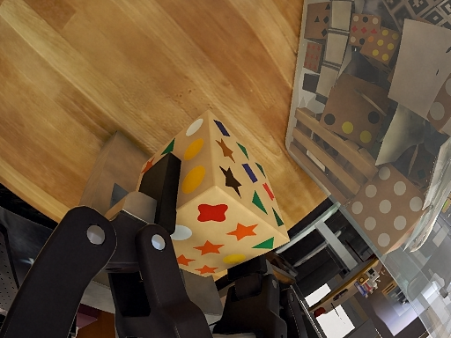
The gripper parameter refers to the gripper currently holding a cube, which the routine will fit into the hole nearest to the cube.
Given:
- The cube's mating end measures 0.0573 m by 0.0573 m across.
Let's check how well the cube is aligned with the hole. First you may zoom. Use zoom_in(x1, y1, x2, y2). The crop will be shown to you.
zoom_in(50, 68, 320, 338)
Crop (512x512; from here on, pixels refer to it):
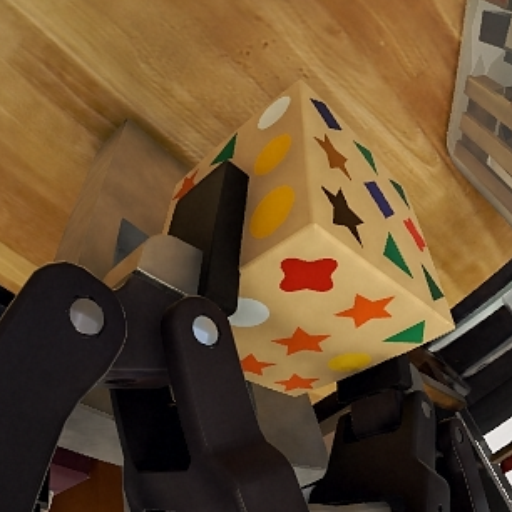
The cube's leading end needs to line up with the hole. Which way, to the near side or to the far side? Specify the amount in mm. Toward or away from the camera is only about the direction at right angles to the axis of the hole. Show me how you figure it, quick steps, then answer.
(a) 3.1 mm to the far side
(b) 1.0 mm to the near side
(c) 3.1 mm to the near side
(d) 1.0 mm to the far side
Leading end at (229, 293), hole at (183, 317)
Gap along the axis ≈ 22.0 mm
Pushed straight in, it lands at (184, 326)
Its miss has a component of 4.9 px to the near side
Scale that way ≈ 1.6 px/mm
Offset = 4.9 / 1.6 = 3.1 mm
=> a
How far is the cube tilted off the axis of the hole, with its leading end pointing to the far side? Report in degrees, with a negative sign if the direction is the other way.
14
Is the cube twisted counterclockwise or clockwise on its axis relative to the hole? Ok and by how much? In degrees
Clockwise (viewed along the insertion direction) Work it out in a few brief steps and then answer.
Across its leading end, its midline runs from (155, 250) to (289, 325)
Matched to the hole, that would run from (155, 251) to (289, 324)
So it's rolled about 1° clockwise
=> 1° clockwise
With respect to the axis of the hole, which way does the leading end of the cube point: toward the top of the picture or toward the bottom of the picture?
Up
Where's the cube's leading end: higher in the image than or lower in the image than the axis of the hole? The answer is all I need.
Lower
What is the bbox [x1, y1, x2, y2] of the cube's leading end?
[136, 187, 294, 398]
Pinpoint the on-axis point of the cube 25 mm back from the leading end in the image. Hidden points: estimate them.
(285, 258)
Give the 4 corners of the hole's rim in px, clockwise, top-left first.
(122, 216), (234, 294), (259, 418), (99, 354)
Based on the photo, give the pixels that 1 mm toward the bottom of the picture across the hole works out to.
2.9
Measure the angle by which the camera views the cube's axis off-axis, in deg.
49
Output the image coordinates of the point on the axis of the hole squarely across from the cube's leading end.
(227, 283)
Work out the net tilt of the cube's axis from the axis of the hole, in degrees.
14
